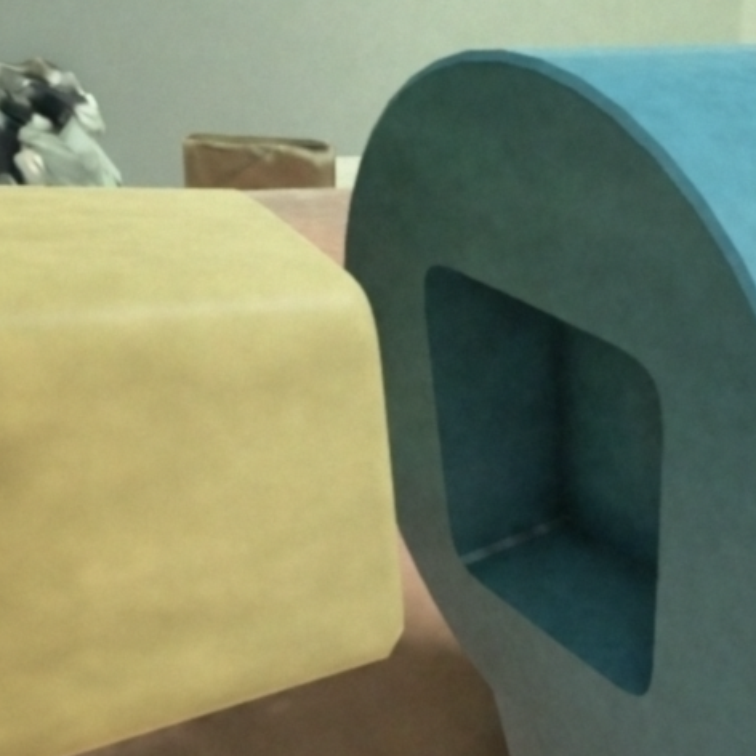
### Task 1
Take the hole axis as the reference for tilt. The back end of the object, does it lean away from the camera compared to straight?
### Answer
Yes
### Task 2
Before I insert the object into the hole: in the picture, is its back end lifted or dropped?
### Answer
Lifted
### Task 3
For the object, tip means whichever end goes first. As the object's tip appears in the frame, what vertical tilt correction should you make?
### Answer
Tip tilted up
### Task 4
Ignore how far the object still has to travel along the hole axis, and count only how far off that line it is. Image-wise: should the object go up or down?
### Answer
Down
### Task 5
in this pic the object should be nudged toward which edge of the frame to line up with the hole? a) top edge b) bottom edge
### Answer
b
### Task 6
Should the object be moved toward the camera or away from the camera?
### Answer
toward the camera
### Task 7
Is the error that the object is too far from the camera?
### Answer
Yes
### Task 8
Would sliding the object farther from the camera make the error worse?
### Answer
Yes
